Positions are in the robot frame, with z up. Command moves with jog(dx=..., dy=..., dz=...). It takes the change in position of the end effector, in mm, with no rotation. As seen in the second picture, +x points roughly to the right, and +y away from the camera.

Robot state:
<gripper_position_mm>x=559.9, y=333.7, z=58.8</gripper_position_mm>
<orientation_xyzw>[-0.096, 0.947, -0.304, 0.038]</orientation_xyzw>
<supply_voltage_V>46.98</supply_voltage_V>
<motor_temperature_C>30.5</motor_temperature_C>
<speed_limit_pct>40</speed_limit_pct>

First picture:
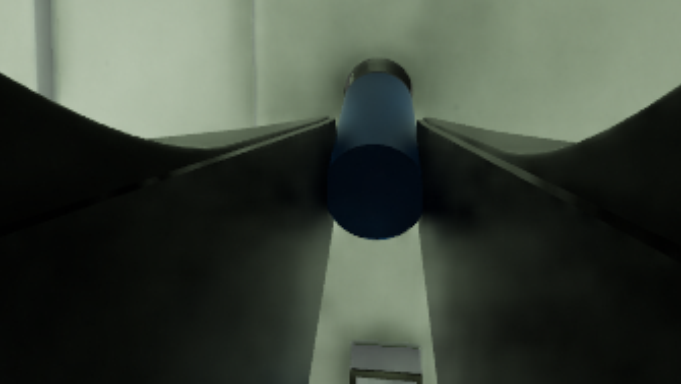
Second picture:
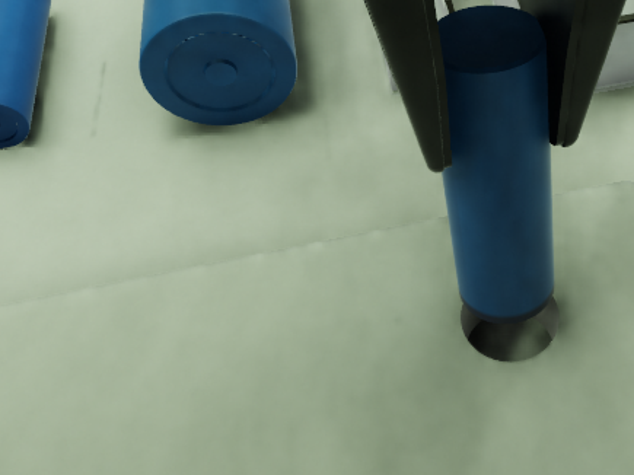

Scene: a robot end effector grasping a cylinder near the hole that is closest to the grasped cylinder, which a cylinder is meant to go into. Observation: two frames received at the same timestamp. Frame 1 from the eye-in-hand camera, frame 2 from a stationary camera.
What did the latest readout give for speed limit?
40%
